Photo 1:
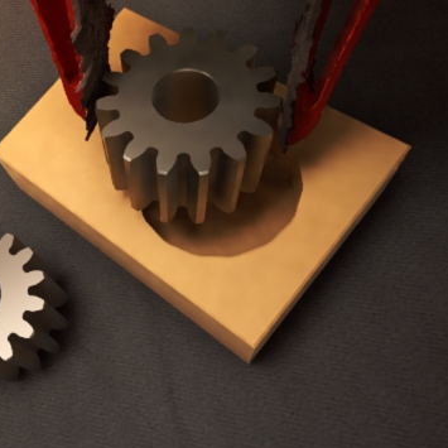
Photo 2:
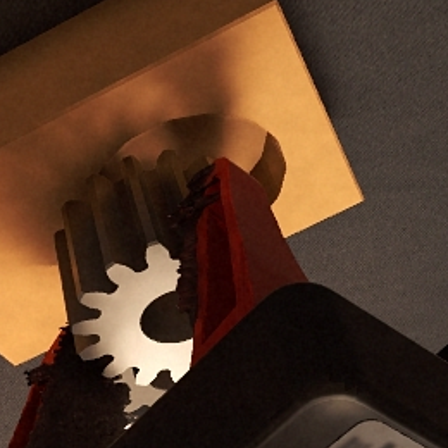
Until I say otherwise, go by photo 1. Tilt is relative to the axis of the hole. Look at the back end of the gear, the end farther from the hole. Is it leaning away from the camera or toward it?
Away
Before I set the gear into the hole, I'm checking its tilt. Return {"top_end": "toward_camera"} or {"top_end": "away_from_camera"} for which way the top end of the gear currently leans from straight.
{"top_end": "away_from_camera"}
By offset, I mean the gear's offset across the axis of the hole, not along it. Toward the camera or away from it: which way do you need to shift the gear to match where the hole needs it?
Toward
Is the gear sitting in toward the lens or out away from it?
out
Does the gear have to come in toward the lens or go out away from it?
in
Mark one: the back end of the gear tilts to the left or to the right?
right
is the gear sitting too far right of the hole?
no
